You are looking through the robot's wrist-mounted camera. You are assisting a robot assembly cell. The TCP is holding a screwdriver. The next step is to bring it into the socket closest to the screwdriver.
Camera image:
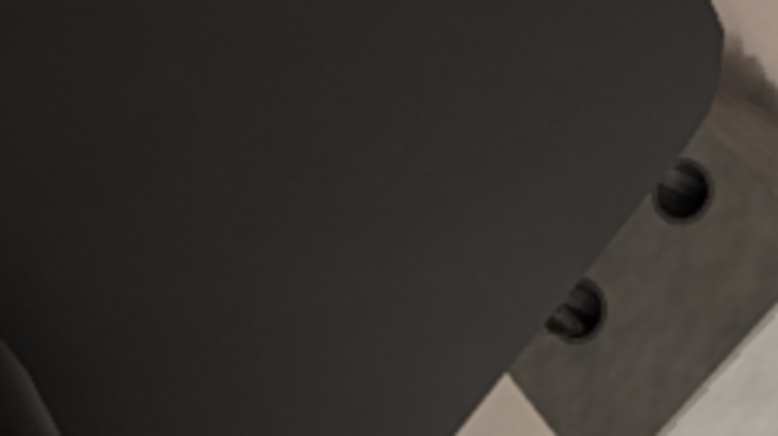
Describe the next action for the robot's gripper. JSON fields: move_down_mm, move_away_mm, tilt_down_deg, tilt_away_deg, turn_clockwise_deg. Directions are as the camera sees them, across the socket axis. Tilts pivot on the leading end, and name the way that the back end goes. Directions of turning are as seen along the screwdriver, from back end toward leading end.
{"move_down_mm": -1.8, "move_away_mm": 3.2, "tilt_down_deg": 0, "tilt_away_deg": 0, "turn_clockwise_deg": 0}

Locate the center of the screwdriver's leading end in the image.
(577, 328)

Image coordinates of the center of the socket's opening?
(577, 310)

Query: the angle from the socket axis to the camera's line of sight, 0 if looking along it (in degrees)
38 deg

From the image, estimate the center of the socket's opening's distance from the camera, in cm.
27.3 cm

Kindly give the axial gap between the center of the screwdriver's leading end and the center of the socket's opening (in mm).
3.0 mm

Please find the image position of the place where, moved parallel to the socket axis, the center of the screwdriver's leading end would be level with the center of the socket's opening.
(595, 336)

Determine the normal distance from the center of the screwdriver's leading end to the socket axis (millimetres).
3.7 mm
